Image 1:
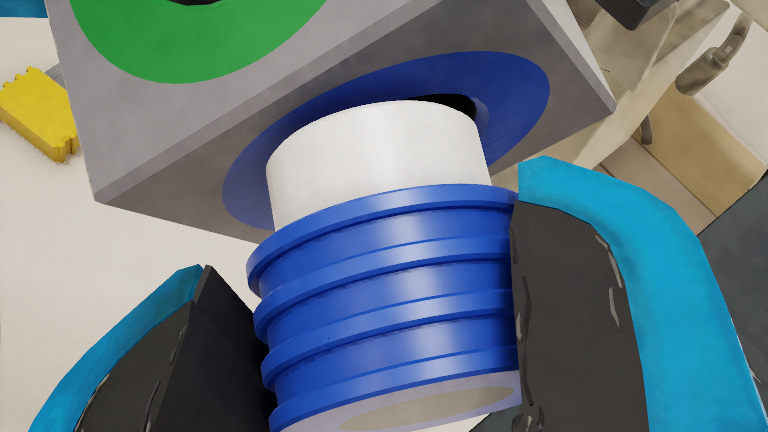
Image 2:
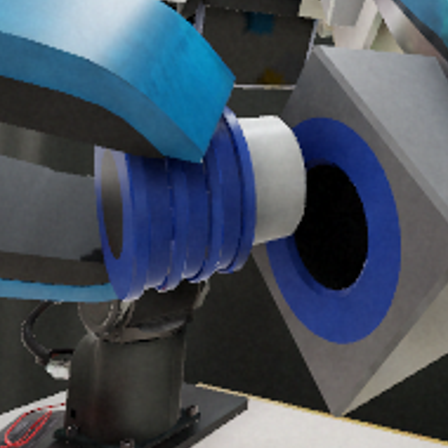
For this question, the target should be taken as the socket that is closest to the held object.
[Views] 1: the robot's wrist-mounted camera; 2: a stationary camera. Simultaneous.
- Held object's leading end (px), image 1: (371,151)
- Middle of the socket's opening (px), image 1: (388,153)
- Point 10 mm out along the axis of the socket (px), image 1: (409,205)
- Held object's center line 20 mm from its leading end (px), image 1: (398,277)
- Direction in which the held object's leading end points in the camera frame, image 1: [-0.20, -0.92, 0.35]
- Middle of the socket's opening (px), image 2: (321,227)
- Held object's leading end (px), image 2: (279,175)
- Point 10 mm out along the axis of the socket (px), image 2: (289,235)
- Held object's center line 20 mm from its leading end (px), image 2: (201,188)
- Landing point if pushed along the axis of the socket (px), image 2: (297,173)
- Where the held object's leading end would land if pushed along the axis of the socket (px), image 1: (358,117)
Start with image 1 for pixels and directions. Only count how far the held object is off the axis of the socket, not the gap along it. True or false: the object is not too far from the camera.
True
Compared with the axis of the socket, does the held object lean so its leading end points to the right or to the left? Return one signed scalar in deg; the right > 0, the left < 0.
+8
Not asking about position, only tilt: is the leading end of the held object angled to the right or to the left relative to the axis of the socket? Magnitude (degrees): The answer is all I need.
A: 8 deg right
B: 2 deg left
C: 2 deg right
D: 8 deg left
A
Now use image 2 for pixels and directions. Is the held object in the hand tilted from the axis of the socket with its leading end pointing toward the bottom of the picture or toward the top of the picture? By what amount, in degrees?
1 deg up
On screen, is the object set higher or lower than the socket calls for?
higher
